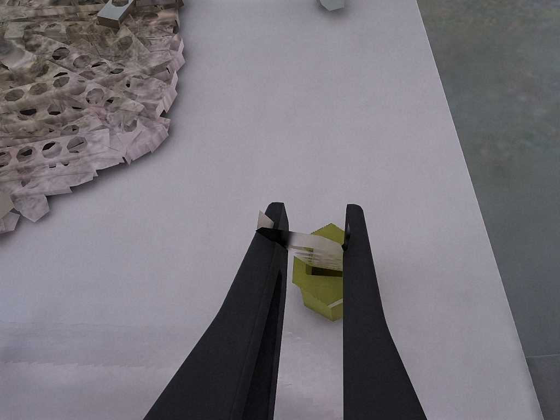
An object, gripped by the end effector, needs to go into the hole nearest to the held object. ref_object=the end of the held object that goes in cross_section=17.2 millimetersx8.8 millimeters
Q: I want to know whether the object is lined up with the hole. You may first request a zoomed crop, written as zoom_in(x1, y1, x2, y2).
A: zoom_in(280, 200, 390, 310)
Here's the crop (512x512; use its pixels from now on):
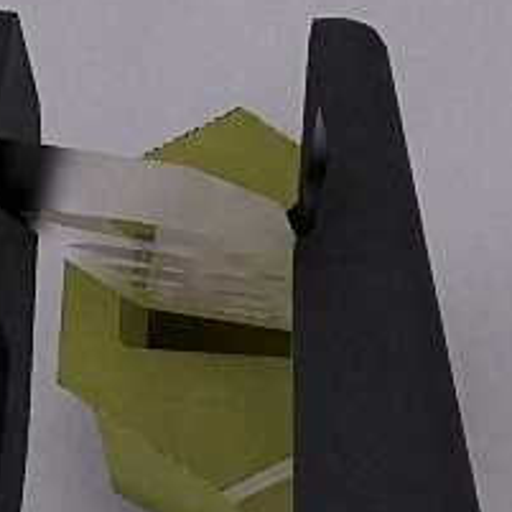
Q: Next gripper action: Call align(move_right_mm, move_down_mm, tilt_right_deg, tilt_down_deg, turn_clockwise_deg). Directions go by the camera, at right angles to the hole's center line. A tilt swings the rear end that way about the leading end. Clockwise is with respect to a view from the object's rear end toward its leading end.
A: align(-2.0, 0.9, 1, -1, -6)
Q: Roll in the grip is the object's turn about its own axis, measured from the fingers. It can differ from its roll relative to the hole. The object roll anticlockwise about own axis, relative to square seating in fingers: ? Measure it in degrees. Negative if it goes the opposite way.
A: -6
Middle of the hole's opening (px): [229, 295]
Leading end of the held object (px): [249, 274]
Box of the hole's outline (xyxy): [116, 232, 341, 361]
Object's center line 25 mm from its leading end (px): [231, 238]
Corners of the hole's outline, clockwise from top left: [124, 232], [341, 244], [335, 361], [116, 347]
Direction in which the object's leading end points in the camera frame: [0.14, 0.18, 0.97]
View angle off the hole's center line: 6°
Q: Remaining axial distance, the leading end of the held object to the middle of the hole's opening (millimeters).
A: Can't tell exactly when looking along the axis: about 0 to 24 mm. A side view would settle it.
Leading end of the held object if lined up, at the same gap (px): [224, 285]
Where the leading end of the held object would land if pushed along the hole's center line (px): [253, 285]
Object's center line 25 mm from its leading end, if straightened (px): [234, 235]
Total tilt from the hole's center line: 1°
